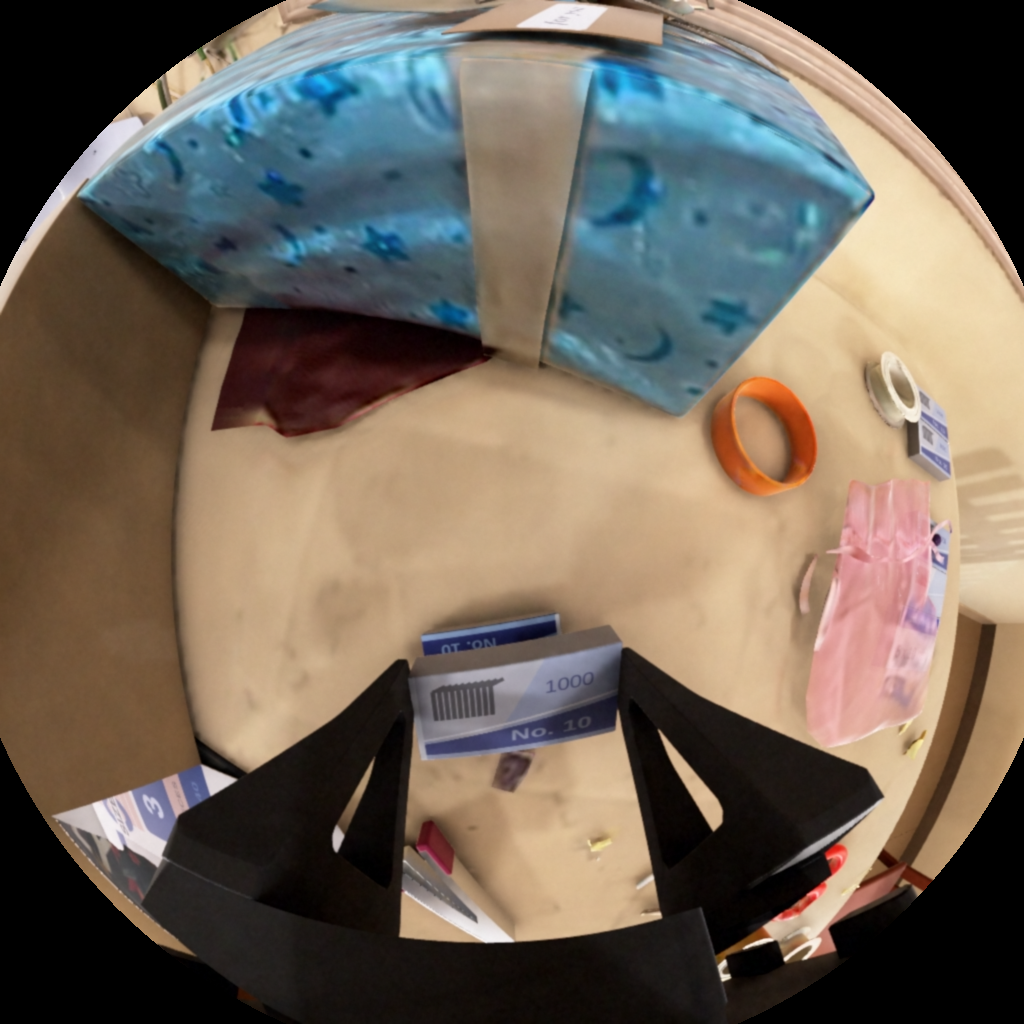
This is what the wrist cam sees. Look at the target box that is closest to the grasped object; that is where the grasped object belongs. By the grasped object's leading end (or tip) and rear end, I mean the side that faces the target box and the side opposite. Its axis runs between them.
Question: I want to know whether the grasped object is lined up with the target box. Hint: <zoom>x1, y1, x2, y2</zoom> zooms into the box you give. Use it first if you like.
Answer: <zoom>250, 500, 580, 830</zoom>
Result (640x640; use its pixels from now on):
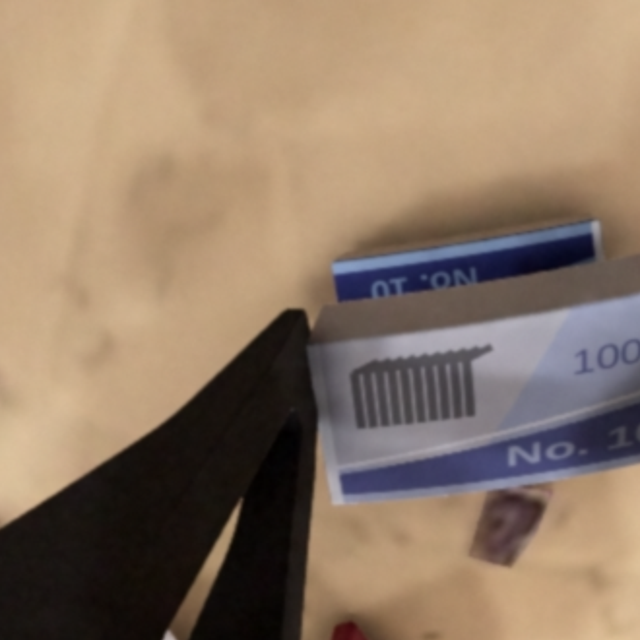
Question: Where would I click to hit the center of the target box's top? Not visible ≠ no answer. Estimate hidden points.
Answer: [476, 327]
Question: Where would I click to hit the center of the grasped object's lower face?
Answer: [510, 363]
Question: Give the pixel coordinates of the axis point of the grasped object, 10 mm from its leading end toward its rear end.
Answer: [513, 398]
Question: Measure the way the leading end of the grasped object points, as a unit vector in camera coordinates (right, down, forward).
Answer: [-0.05, -0.12, 0.99]
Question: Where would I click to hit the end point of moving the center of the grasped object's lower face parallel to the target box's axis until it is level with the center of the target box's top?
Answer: [506, 326]
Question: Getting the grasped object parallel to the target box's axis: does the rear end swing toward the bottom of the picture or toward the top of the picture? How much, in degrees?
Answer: 16° up
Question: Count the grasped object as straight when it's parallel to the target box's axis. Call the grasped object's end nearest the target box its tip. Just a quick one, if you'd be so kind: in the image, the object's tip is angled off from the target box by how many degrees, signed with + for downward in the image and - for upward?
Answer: -16°
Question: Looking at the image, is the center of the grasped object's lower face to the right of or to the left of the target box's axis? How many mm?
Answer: 5.9 mm right
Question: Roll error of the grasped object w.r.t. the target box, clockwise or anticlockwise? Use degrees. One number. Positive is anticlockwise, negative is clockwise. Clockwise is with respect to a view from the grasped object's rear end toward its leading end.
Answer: 0
